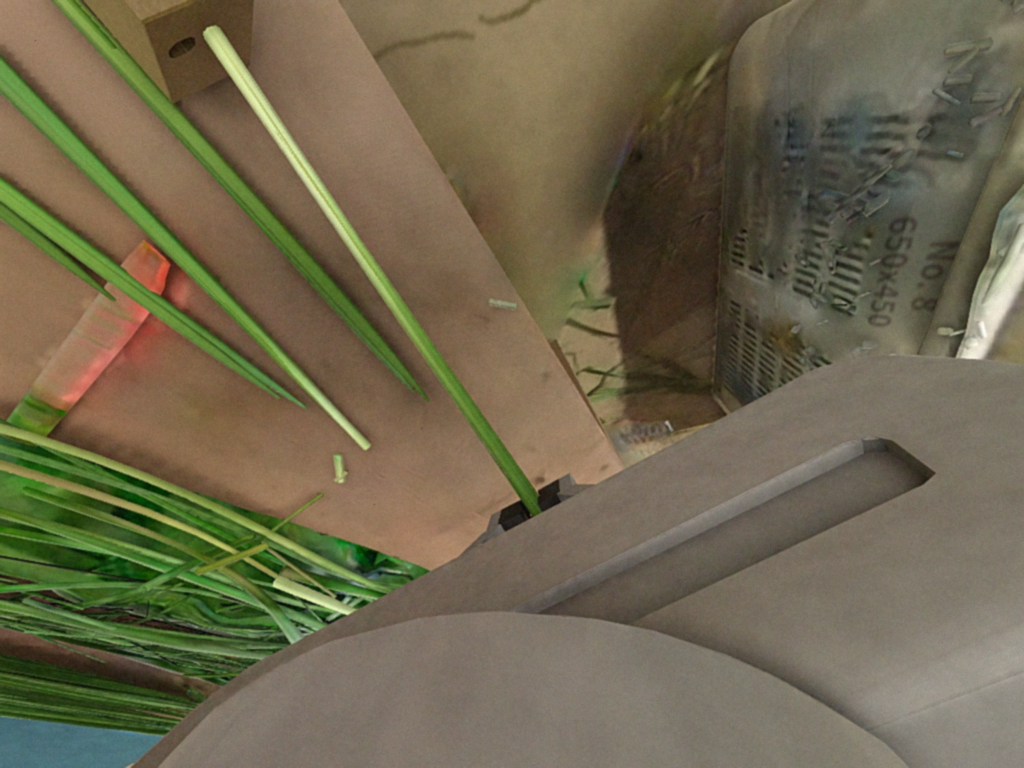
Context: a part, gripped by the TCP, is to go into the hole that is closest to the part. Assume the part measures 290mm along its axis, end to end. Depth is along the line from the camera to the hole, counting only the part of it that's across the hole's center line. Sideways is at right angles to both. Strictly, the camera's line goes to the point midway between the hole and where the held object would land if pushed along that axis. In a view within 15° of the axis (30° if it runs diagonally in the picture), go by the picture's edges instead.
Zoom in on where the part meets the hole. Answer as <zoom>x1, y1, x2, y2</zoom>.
<zoom>110, 0, 310, 200</zoom>
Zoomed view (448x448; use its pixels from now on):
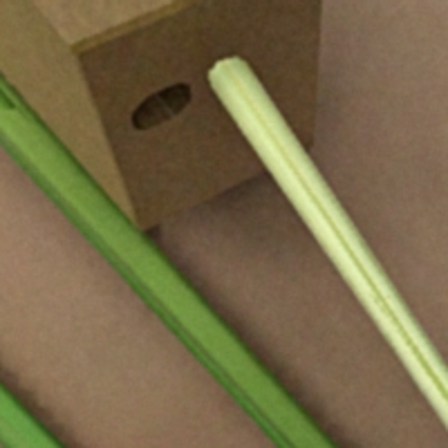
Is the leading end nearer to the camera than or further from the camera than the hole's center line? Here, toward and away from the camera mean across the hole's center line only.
Nearer
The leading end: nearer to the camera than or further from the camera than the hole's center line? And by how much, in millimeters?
Nearer, 9.9 mm
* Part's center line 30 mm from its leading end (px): (401, 329)
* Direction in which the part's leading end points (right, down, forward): [-0.50, -0.81, -0.31]
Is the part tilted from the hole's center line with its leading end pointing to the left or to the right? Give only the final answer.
Right
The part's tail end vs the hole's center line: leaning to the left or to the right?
Left
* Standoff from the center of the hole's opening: 2.8 mm
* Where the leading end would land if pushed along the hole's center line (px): (199, 34)
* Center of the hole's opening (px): (161, 107)
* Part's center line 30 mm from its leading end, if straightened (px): (425, 335)
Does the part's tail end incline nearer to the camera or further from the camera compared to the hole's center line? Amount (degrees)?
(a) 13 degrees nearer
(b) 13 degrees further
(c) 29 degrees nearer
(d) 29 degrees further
a
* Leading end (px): (221, 64)
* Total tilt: 14 degrees
